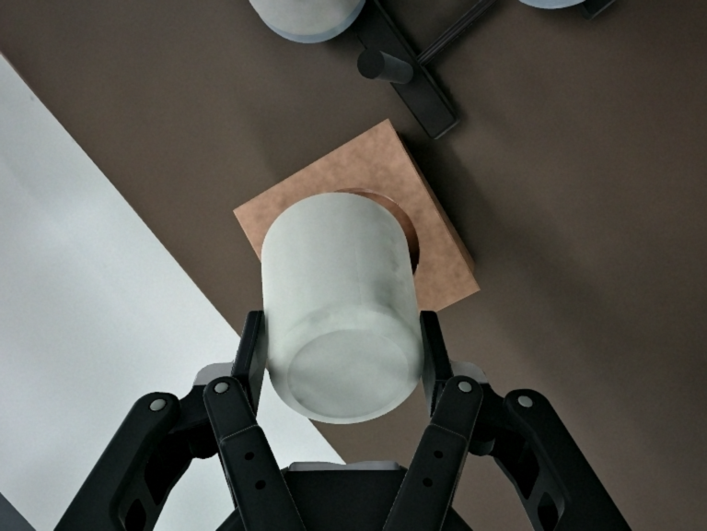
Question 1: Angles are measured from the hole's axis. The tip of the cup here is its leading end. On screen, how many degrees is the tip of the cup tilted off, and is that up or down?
26°, up

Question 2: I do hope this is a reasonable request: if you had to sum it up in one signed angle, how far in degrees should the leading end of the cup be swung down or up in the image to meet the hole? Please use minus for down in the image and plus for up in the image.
-26°

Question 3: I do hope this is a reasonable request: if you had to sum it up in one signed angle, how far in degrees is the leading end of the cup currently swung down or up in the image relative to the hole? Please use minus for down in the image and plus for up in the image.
+26°

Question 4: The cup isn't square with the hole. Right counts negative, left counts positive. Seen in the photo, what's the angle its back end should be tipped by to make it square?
12°

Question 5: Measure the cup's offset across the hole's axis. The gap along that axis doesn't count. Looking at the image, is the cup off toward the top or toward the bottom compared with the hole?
It's off toward the bottom of the image.

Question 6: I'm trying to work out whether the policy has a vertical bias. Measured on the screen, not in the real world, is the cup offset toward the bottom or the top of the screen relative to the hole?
Bottom

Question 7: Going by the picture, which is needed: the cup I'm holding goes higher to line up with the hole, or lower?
higher

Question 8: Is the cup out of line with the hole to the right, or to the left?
left
